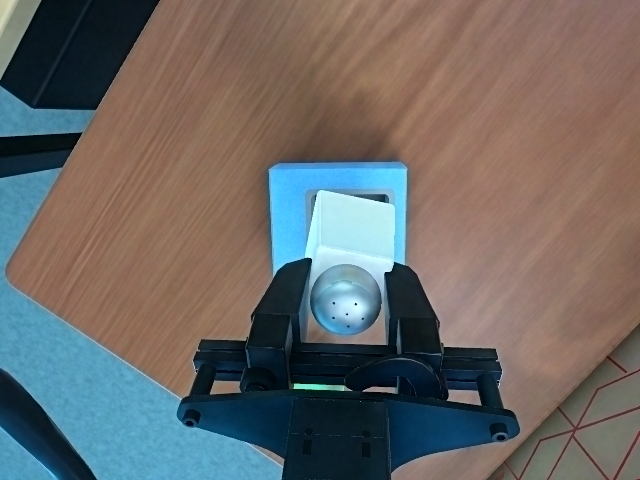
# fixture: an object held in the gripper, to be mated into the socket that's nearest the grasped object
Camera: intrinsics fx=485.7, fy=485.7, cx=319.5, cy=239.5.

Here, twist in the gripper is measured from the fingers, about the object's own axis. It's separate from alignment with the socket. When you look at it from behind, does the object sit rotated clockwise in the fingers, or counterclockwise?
clockwise
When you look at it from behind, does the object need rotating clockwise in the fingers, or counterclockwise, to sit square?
counterclockwise
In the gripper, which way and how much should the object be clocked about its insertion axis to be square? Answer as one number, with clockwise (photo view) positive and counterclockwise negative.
-12°
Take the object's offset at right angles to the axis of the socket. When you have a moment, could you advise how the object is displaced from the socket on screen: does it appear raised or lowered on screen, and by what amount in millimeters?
Raised, 6.8 mm
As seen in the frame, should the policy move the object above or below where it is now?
Below
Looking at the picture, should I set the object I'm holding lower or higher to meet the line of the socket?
lower
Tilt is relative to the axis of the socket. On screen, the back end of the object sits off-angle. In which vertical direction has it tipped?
Down
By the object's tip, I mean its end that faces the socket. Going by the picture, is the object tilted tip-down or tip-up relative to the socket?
tip-up
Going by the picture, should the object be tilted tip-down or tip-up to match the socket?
tip-down
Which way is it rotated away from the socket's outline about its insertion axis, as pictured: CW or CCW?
CW
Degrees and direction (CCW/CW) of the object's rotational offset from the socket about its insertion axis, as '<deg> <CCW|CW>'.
13 CW
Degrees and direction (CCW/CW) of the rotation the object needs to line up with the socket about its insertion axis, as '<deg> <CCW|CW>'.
13 CCW
